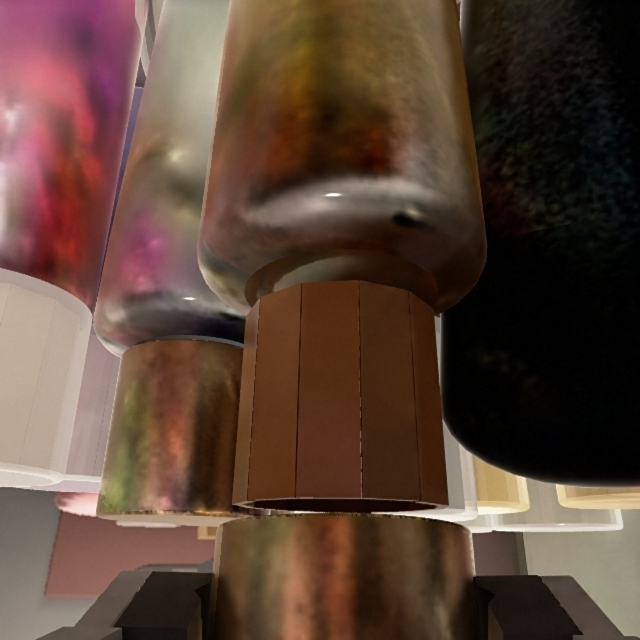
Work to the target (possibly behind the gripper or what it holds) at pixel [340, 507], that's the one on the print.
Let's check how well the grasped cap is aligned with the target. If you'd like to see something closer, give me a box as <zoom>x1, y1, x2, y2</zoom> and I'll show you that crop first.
<zoom>130, 280, 490, 640</zoom>
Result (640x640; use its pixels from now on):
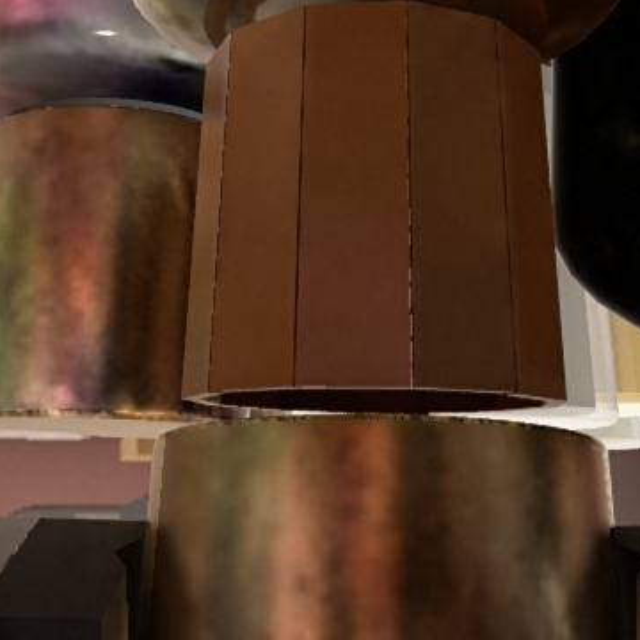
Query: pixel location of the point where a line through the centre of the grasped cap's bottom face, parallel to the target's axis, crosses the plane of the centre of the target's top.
[378, 405]
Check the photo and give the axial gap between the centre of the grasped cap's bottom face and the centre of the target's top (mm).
3.5 mm
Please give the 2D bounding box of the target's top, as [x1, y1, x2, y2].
[184, 388, 565, 415]
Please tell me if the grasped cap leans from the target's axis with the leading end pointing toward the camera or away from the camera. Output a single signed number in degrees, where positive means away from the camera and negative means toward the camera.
5.3
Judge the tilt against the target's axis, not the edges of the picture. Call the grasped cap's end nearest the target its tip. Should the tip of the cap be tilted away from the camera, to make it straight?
No
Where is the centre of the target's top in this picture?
[374, 404]
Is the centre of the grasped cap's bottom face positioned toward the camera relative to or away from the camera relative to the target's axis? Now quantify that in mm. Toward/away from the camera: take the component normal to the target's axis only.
Unclear from this view: probably between 3.0 mm toward and 8.0 mm away. I'd look again from closer, or from another side.
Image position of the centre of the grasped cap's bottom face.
[378, 447]
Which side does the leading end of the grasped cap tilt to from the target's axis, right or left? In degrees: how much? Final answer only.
right, 0.3 degrees
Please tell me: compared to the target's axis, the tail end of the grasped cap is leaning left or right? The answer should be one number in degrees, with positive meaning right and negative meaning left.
-0.3
